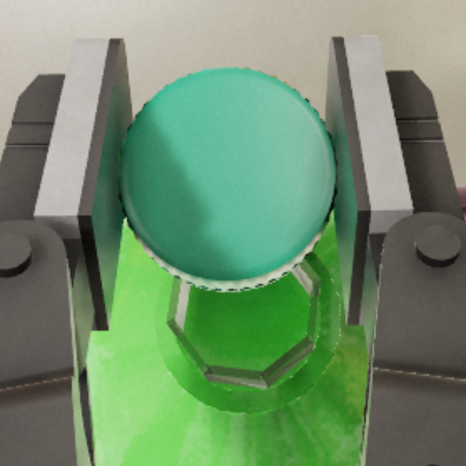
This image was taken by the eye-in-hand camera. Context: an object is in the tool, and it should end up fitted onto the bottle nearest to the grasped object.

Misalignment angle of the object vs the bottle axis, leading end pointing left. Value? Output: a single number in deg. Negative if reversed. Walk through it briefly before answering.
Leading end at (229, 187)
10 mm back along its center line: (228, 177)
If it were straight, that would be at (226, 167)
The difference has a component of 2.9 px right
At about 6.99 px/mm, that's 2.9 / 6.99 = 0.4 mm
Its upper end leans asin(0.4 / 10) = 2° that way, so its leading end points left
=> 2

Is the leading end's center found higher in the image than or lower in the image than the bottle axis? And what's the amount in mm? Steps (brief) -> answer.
Leading end at (229, 187), bottle at (244, 301)
Gap along the axis ≈ 17.2 mm
Pushed straight on, it lands at (235, 216)
Its miss has a component of 84.3 px toward the top of the picture
Scale that way ≈ 5.95 px/mm
Offset = 84.3 / 5.95 = 14.2 mm
=> Higher, 14.2 mm

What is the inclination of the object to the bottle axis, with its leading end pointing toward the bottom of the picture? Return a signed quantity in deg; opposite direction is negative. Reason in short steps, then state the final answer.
Leading end at (229, 187)
10 mm back along its center line: (228, 177)
If it were straight, that would be at (226, 167)
The difference has a component of 10.2 px toward the bottom of the picture
At about 6.68 px/mm, that's 10.2 / 6.68 = 1.5 mm
Its upper end leans asin(1.5 / 10) = 9° that way, so its leading end points toward the top of the picture
=> -9

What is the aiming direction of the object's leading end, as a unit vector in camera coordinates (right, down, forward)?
[-0.05, 0.23, 0.97]
